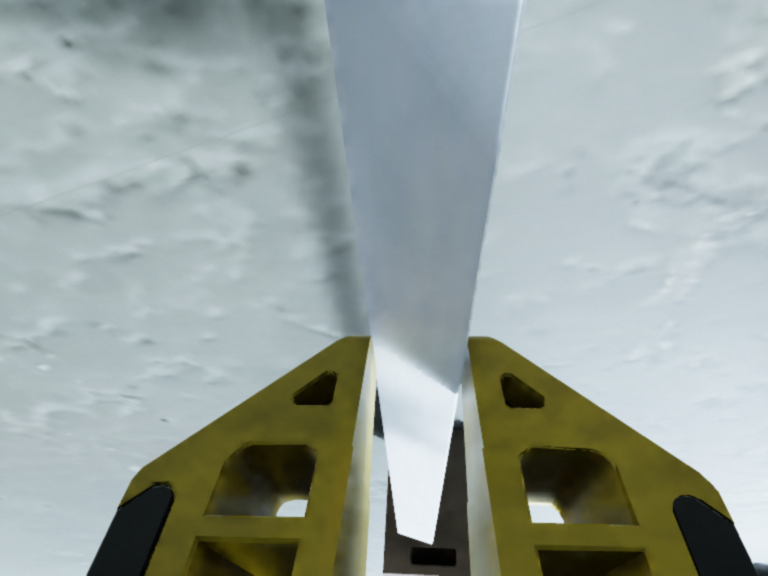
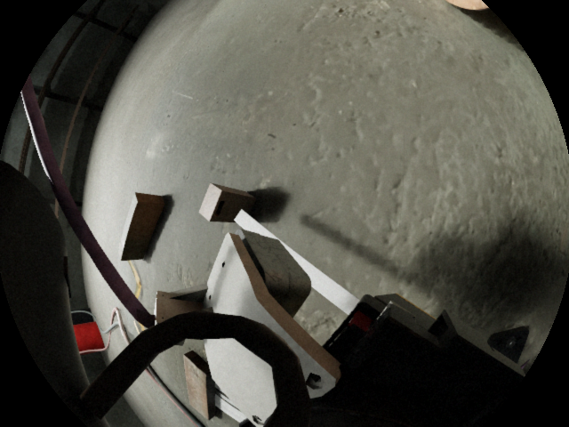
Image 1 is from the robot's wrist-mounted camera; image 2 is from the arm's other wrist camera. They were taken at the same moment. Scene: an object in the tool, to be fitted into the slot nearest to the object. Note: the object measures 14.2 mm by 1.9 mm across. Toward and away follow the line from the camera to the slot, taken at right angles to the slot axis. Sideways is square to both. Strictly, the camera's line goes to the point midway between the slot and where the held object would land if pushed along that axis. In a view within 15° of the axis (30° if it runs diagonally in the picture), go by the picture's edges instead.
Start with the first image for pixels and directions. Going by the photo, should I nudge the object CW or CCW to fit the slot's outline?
Nudge it 15° CCW.
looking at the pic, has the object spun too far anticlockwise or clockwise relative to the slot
clockwise
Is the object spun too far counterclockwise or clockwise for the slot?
Clockwise
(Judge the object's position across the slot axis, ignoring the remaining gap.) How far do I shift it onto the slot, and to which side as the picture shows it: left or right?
6.8 mm to the right
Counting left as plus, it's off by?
6.8 mm
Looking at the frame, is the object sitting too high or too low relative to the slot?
Too high
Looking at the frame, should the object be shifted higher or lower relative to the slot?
Lower
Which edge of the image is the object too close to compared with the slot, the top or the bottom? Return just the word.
top
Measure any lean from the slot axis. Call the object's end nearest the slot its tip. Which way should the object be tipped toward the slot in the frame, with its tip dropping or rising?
dropping
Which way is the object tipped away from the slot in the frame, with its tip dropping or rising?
rising
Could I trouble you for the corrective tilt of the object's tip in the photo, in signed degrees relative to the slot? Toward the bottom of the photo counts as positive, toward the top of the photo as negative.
+7°
